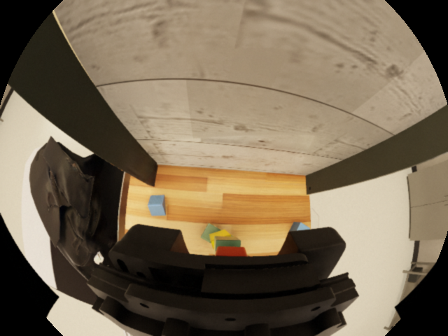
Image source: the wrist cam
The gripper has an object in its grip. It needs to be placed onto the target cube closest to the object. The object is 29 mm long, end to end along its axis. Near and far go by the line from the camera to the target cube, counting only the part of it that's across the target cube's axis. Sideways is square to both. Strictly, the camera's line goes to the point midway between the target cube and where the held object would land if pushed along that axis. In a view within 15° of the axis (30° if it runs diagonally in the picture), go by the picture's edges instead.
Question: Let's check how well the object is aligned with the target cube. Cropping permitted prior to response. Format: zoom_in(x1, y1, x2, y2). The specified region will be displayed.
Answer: zoom_in(180, 210, 280, 310)
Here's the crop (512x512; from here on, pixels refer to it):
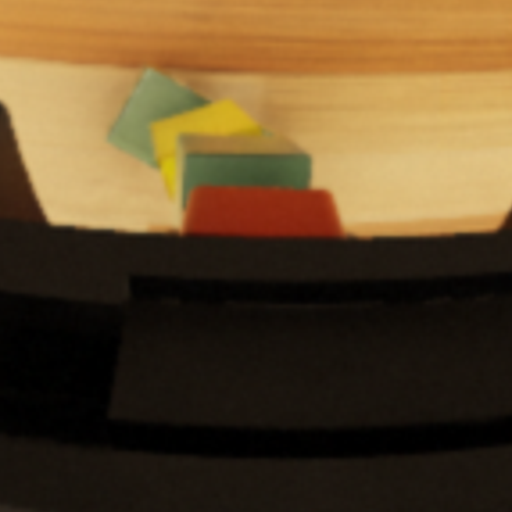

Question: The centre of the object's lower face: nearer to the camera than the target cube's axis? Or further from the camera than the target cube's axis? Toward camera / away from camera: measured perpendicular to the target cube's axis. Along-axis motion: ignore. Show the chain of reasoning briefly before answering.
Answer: Leading end at (259, 251), target cube at (246, 215)
Gap along the axis ≈ 17.9 mm
Pushed straight on, it lands at (246, 228)
Its miss has a component of 11.5 px further from the camera
Scale that way ≈ 4.09 px/mm
Offset = 11.5 / 4.09 = 2.8 mm
Answer: further

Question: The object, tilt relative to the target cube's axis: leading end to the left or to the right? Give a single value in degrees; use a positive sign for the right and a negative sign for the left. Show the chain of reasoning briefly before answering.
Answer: Leading end at (259, 251)
10 mm back along its center line: (259, 269)
If it were straight, that would be at (267, 265)
The difference has a component of 8.8 px to the left
At about 5.16 px/mm, that's 8.8 / 5.16 = 1.7 mm
Its back end leans asin(1.7 / 10) = 10° that way, so its leading end points to the right
Answer: 10

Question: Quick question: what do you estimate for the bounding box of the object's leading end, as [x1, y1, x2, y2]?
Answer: [185, 183, 335, 313]

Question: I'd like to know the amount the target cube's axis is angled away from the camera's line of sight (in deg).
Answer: 17 deg

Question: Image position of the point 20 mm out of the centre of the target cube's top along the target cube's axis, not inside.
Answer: (260, 240)
